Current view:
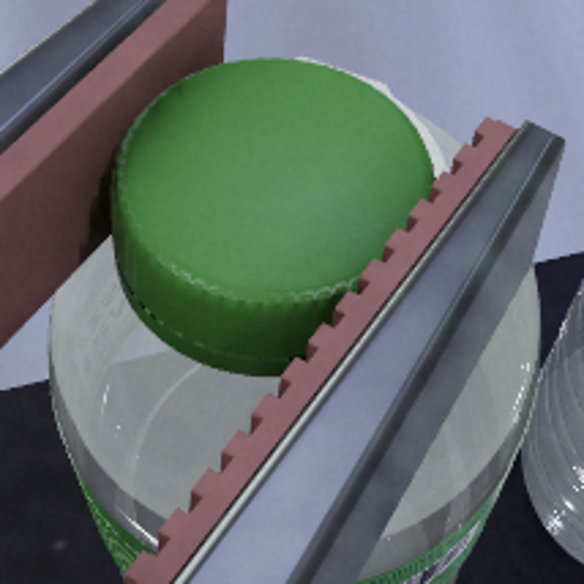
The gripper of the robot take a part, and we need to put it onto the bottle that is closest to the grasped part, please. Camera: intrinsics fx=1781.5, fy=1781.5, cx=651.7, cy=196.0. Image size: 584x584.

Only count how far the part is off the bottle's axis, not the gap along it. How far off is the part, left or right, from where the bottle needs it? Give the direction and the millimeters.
3.1 mm left
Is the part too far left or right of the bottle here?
left
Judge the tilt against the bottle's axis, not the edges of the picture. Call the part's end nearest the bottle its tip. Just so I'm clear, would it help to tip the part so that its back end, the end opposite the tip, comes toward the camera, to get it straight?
Yes
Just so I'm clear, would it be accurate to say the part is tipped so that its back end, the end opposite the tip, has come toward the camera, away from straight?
No
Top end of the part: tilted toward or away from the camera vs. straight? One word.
away
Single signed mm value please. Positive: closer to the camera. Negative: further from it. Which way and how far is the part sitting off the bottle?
12.8
